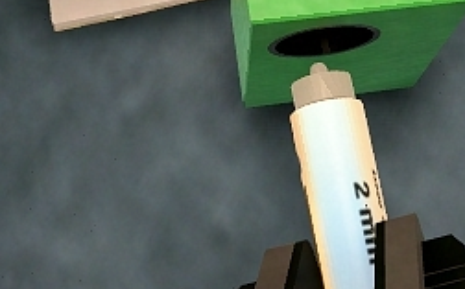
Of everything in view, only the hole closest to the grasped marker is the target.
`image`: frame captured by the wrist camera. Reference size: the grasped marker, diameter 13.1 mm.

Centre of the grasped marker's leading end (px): (317, 63)
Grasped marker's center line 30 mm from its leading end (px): (349, 224)
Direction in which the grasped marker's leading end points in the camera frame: [-0.21, -0.93, 0.29]
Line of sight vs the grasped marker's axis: 72 deg
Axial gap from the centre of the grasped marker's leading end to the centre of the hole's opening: 3.7 mm
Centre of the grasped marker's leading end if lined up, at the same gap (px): (327, 61)
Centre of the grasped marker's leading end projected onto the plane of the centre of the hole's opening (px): (314, 43)
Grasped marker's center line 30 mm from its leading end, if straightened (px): (341, 227)

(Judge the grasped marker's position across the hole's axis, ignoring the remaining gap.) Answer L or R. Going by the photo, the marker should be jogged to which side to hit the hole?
R

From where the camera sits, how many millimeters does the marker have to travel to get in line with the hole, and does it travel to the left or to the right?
1.9 mm, to the right

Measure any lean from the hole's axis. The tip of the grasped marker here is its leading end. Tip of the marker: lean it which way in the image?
Right

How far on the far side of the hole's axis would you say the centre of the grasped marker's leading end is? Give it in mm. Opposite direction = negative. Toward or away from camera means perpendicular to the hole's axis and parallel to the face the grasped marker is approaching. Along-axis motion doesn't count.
0.3
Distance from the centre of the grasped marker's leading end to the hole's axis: 1.9 mm
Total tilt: 5 deg
